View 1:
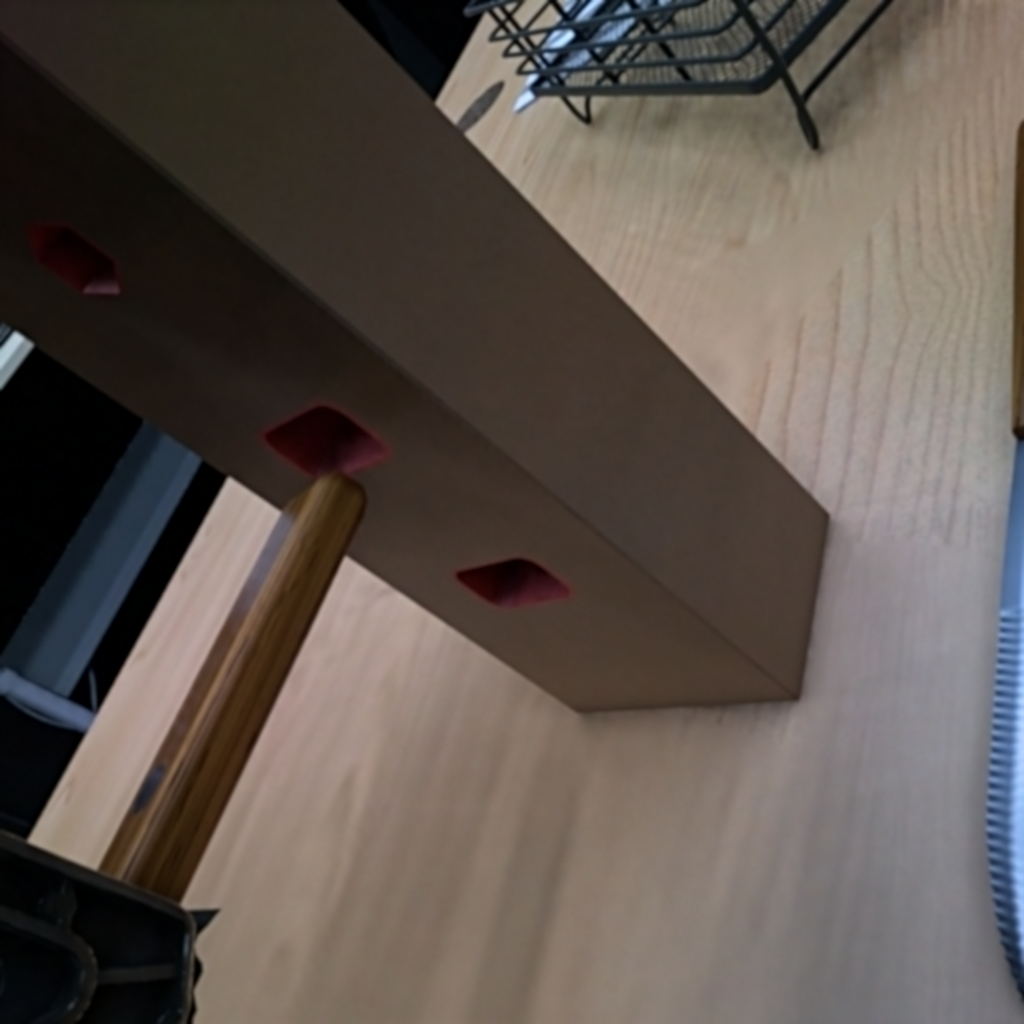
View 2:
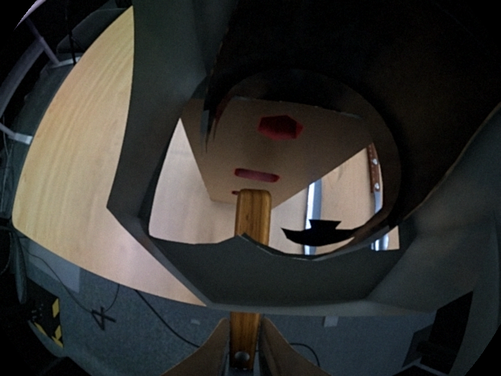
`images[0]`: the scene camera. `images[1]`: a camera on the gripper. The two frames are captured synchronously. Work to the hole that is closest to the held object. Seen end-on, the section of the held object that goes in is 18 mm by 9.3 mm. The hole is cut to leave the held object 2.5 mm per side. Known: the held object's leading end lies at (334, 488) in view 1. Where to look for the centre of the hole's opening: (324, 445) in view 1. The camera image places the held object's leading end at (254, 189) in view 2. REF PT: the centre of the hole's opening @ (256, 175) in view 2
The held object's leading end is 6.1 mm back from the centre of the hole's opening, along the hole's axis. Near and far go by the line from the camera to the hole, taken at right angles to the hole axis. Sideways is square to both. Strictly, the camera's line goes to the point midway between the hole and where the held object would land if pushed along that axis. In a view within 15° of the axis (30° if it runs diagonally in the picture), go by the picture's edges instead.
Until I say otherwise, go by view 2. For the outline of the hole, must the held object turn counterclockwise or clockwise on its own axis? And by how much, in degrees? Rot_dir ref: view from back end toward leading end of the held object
7° clockwise
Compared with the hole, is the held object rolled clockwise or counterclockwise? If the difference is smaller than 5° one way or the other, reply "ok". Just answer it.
Counterclockwise
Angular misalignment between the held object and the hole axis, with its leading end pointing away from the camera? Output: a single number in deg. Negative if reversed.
2
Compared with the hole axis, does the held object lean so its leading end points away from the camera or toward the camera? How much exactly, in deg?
2° away
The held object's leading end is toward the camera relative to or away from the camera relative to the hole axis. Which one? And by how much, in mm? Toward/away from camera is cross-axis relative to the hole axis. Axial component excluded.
4.8 mm away
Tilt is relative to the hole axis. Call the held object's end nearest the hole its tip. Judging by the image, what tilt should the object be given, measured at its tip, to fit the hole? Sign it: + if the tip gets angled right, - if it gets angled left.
4°
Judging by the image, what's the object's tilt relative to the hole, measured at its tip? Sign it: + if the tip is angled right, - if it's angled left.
-4°
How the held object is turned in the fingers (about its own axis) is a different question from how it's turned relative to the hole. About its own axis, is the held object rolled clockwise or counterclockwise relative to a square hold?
Counterclockwise
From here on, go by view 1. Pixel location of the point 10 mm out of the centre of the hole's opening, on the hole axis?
(300, 492)
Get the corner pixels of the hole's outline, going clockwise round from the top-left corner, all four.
(257, 437), (327, 400), (395, 453), (321, 483)
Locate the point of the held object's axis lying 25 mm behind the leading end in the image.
(271, 613)
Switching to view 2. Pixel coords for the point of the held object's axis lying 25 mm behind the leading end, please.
(251, 237)
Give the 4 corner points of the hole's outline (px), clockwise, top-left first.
(235, 167), (281, 175), (274, 183), (233, 176)
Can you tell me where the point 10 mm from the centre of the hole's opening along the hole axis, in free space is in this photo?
(253, 194)
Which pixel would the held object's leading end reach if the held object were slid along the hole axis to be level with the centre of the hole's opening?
(256, 178)
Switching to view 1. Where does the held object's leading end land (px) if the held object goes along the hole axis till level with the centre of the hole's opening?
(348, 460)
